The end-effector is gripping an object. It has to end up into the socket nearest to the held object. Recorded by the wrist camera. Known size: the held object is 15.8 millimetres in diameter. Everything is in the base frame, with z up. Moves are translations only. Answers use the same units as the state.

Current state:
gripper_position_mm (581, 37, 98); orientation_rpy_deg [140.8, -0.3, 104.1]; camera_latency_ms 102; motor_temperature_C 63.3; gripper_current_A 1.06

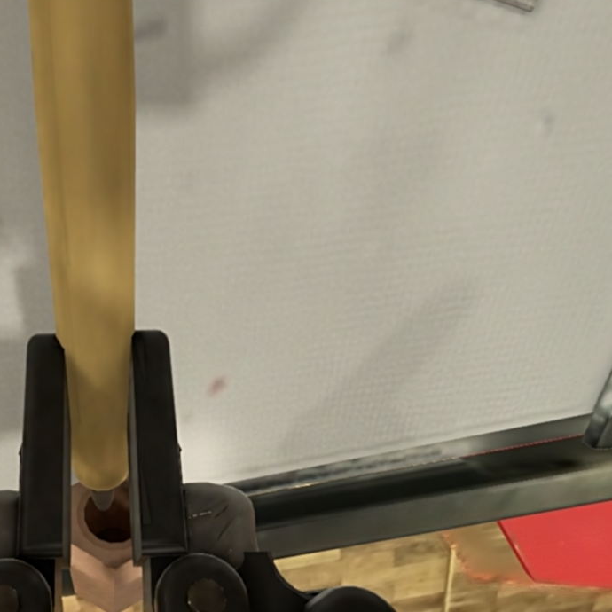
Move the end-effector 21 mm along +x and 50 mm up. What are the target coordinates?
(602, 37, 148)
